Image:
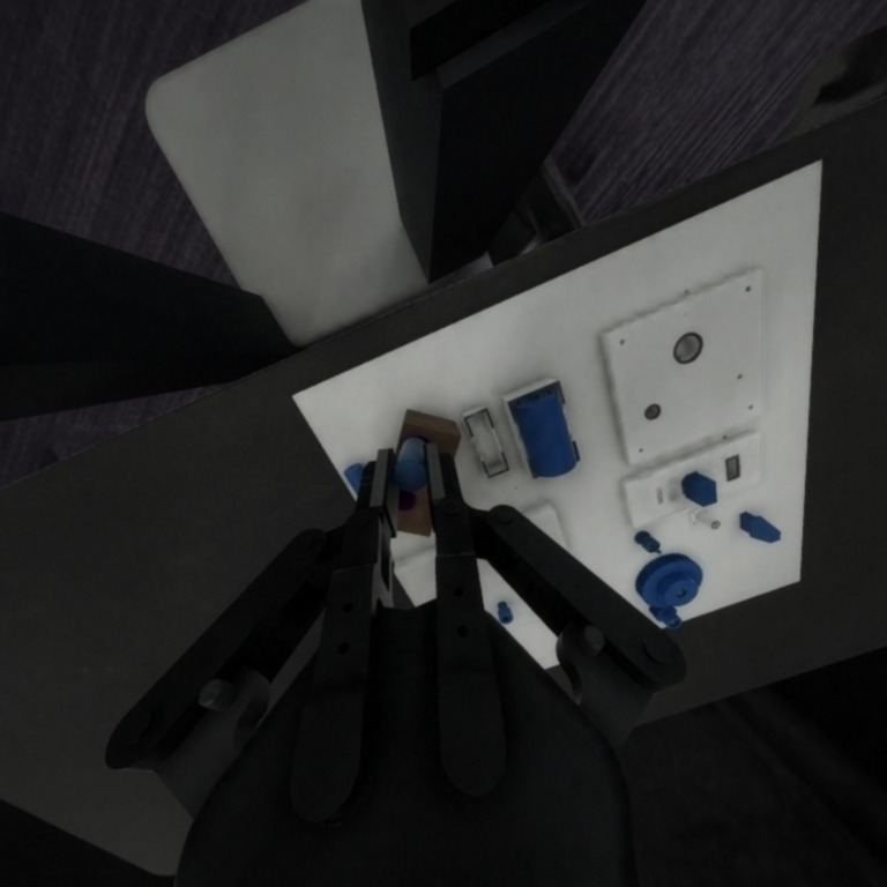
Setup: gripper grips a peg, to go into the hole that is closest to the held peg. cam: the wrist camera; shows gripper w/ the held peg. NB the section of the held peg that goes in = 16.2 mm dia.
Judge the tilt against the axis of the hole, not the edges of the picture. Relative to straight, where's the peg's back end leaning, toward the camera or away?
It's leaning toward the camera.

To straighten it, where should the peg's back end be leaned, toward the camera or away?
It should be leaned away from the camera.

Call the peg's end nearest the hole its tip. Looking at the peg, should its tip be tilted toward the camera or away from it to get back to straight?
toward

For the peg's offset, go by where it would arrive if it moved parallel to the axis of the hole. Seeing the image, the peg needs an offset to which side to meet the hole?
The right

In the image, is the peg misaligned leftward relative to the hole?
Yes

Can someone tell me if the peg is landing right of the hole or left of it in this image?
It's landing left of it.
